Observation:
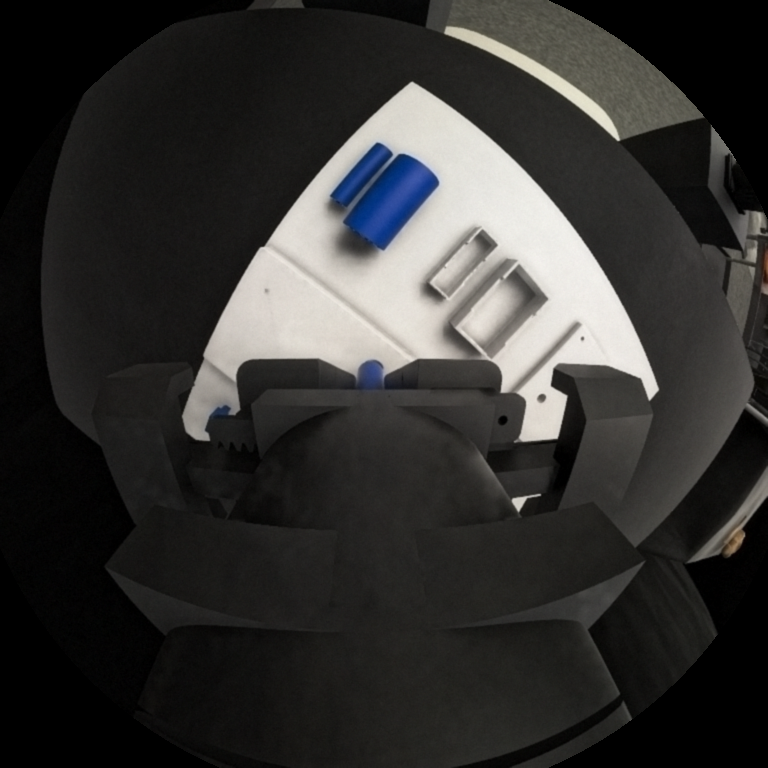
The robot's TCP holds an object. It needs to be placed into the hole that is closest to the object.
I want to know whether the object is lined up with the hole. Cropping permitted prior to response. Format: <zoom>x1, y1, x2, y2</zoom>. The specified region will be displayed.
<zoom>320, 310, 420, 410</zoom>
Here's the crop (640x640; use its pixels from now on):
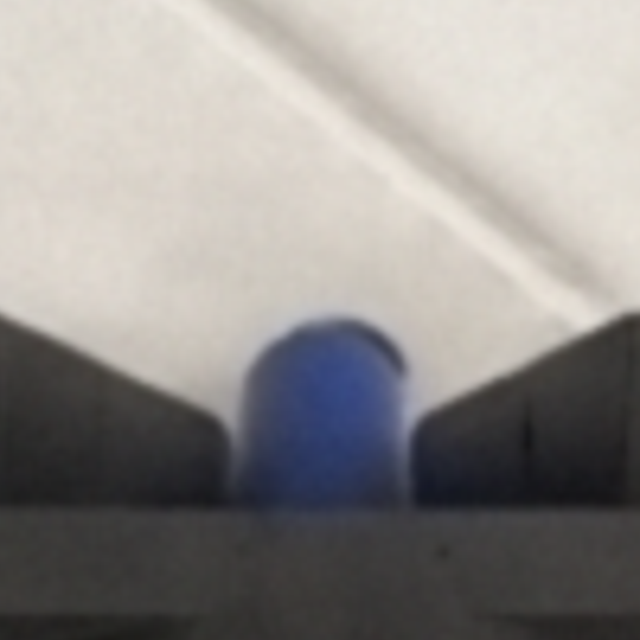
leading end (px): [321, 404]
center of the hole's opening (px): [335, 387]
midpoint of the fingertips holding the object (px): [336, 475]
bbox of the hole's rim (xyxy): [261, 318, 409, 454]
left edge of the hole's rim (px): [261, 375]
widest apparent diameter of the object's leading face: 166 px
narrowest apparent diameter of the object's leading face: 151 px
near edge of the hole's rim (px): [346, 318]
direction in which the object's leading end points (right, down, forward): [-0.04, -0.43, 0.90]
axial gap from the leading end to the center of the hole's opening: 30 mm
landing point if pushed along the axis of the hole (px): [340, 296]
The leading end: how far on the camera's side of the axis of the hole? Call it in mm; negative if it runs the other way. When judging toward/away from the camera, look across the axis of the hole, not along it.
11
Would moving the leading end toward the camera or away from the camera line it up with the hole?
away
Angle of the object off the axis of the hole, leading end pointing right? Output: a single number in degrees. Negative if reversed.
-3.5
